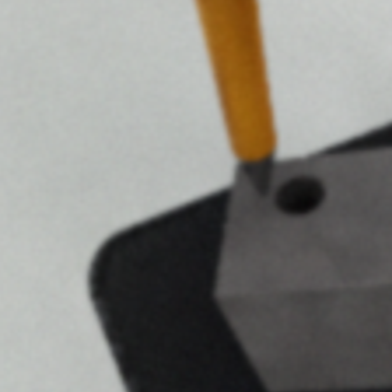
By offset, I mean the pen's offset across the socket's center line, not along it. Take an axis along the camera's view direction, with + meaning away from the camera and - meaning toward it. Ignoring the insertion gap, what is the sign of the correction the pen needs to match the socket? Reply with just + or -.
-

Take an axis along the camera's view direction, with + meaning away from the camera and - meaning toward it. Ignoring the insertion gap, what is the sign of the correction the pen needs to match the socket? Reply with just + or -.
-

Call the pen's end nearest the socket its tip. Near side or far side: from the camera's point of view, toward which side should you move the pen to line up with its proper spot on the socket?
Near side

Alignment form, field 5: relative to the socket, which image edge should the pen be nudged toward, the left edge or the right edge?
Right edge

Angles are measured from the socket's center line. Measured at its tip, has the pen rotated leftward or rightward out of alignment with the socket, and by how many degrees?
Leftward, 5°

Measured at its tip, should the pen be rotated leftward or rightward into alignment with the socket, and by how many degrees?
Rightward, 5°

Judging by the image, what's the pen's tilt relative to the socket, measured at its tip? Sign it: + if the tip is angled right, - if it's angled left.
-5°

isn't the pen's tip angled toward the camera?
no

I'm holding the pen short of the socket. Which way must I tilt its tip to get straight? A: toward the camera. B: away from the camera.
A
